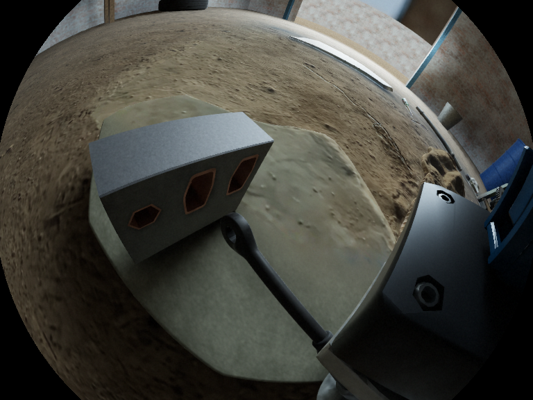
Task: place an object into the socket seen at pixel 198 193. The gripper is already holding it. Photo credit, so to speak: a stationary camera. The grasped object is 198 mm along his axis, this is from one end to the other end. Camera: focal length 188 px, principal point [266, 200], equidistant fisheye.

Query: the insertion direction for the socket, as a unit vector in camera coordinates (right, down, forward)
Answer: [-0.65, -0.73, 0.22]
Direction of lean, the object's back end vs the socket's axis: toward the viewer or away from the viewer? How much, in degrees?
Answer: Away, 1.1 degrees
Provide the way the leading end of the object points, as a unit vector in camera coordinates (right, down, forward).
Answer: [-0.60, -0.77, 0.22]
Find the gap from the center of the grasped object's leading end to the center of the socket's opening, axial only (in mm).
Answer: 11.5 mm
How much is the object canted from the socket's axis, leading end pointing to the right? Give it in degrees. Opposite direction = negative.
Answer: 3.4
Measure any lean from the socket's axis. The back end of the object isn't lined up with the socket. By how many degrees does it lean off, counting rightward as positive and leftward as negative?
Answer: -3.4°
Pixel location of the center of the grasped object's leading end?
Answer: [225, 216]
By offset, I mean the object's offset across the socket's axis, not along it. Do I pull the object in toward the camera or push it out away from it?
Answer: Pull it in toward the camera, 12.9 mm.
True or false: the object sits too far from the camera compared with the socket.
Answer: True
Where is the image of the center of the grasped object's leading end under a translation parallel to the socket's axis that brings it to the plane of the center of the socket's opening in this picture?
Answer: [211, 198]
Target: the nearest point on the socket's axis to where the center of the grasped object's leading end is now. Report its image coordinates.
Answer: [213, 213]
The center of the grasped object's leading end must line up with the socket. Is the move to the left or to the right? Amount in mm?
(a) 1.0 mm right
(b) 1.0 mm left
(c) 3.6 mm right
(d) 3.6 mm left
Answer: d
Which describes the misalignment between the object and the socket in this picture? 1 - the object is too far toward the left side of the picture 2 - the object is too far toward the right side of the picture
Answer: 2
